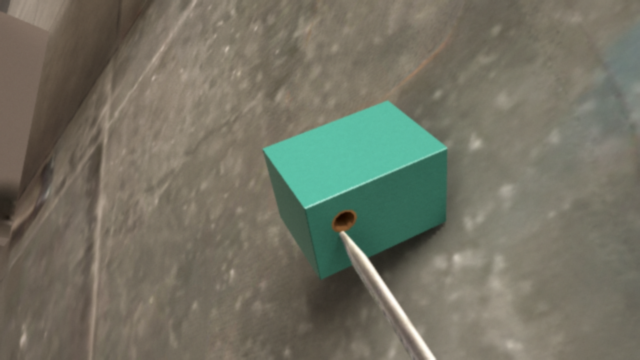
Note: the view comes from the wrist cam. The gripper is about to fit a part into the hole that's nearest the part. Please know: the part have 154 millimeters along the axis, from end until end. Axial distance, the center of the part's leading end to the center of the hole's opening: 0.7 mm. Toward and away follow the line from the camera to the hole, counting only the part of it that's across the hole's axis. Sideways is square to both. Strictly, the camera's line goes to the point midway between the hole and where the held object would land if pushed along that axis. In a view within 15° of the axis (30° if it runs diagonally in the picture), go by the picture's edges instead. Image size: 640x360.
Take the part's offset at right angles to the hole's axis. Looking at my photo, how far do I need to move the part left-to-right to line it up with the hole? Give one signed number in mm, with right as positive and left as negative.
+3.1 mm
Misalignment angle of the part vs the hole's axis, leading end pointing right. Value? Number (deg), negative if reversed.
3
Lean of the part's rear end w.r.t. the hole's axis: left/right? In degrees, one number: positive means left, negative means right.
3
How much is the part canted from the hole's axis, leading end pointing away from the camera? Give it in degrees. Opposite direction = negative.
3
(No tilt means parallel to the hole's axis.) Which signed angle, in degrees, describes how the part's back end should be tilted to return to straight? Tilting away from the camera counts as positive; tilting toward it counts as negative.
+3°
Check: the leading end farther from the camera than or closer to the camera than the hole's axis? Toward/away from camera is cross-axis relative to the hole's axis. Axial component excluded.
Farther
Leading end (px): (341, 233)
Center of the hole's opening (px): (344, 221)
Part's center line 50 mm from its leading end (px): (418, 350)
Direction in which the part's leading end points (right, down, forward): [-0.36, -0.52, 0.78]
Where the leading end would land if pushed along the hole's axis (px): (341, 232)
